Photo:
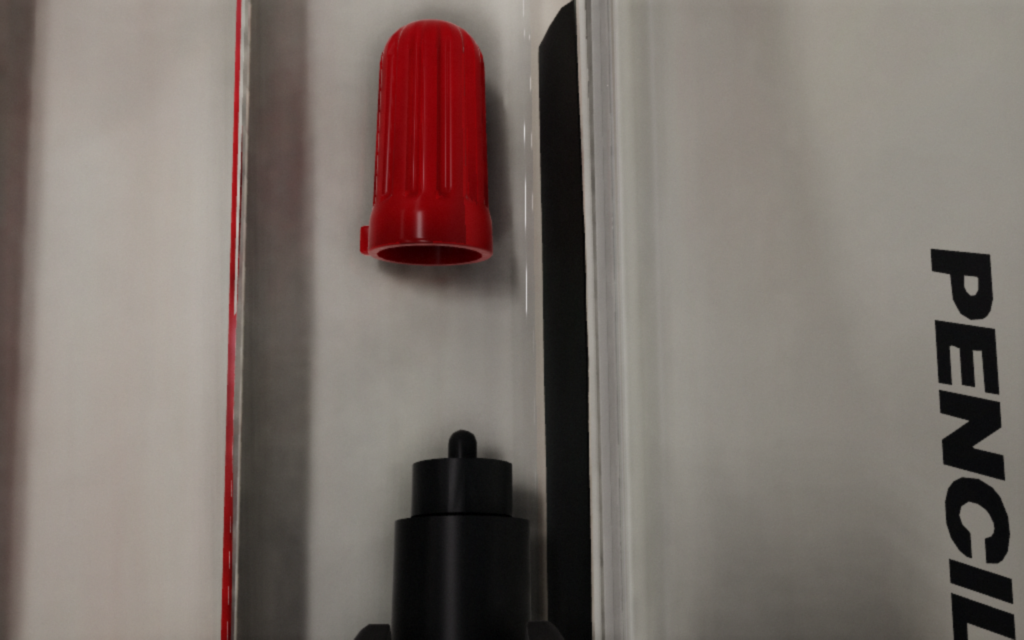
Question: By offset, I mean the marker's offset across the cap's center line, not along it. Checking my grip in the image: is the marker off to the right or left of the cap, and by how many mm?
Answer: Right, 4.8 mm

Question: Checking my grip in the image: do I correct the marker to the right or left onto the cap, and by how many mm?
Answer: Left, 4.8 mm

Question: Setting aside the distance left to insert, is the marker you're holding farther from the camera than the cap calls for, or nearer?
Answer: Nearer

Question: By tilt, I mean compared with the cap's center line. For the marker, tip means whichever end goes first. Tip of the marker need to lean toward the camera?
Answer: Yes

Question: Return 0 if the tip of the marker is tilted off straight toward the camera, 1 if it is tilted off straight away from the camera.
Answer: 1

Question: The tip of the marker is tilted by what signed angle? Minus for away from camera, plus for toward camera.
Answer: -12°
